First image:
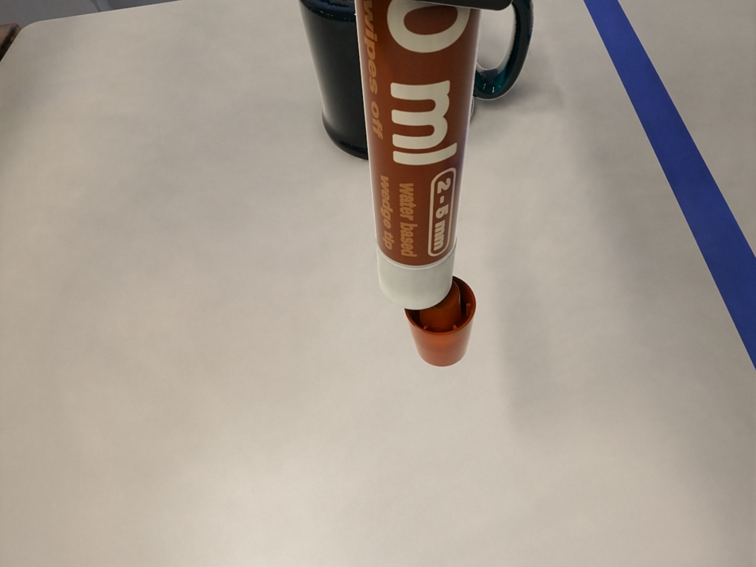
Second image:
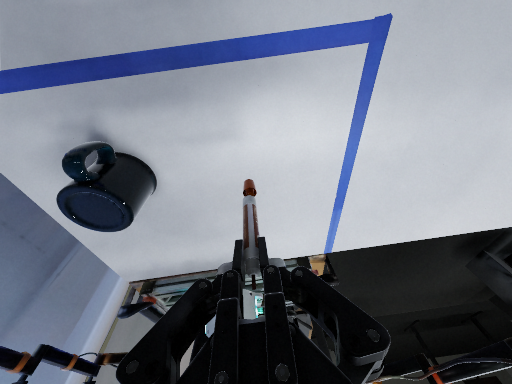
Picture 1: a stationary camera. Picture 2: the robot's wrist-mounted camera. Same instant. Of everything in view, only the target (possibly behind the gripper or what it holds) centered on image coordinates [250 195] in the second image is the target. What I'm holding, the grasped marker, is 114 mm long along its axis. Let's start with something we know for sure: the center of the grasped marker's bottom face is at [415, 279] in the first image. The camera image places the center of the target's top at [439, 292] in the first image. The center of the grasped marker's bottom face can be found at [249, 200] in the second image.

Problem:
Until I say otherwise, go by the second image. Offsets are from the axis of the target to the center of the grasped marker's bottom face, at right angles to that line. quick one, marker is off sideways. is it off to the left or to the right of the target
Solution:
to the left

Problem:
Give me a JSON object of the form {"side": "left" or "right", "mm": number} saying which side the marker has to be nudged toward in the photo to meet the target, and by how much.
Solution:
{"side": "right", "mm": 1.8}

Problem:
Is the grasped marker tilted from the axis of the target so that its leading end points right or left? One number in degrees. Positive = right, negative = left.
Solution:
1

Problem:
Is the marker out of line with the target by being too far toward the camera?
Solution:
No

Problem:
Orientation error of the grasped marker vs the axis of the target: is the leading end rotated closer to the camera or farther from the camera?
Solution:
farther

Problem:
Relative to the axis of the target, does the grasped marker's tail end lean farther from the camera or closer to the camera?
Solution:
closer
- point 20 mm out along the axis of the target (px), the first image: [436, 241]
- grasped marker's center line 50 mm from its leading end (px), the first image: [417, 103]
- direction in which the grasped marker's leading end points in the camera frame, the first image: [0.05, 0.56, 0.83]
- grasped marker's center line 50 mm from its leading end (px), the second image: [250, 228]
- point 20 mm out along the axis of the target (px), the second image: [251, 206]
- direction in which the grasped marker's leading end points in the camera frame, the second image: [-0.06, -0.55, 0.83]
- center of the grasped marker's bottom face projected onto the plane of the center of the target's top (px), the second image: [249, 199]
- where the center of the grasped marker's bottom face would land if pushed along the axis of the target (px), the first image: [416, 286]

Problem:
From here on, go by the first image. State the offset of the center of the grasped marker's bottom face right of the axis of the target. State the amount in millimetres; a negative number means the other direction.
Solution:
-5.5

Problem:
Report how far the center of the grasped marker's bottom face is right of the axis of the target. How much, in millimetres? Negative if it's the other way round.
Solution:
-5.5

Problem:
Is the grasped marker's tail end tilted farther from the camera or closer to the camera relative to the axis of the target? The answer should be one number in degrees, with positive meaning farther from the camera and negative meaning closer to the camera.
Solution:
1
